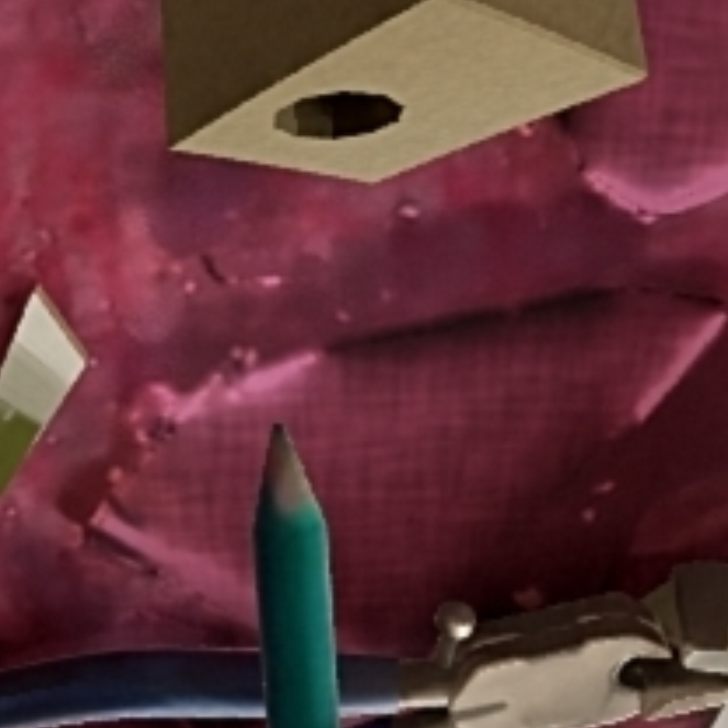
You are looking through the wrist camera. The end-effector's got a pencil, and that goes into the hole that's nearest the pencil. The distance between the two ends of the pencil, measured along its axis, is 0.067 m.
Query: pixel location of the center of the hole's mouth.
(338, 116)

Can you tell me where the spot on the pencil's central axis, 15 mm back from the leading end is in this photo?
(289, 588)

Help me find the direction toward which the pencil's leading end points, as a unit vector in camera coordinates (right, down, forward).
[-0.07, -1.00, -0.07]

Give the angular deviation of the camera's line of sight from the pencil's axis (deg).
88

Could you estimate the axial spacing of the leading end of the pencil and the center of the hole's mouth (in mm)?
28.2

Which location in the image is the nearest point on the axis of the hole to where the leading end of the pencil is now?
(362, 415)

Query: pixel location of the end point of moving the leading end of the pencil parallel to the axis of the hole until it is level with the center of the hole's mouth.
(258, 129)

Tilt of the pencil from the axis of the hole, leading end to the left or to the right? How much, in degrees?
0°

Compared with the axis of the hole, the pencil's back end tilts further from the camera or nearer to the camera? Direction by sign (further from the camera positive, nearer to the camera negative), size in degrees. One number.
3

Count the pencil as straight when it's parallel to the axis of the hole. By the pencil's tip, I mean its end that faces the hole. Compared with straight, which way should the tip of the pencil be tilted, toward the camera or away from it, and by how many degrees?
Away from the camera, 3°

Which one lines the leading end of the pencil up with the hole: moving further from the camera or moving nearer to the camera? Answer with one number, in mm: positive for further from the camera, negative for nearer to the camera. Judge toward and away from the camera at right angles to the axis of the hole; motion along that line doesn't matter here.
-1.8

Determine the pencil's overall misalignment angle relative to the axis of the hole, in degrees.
3
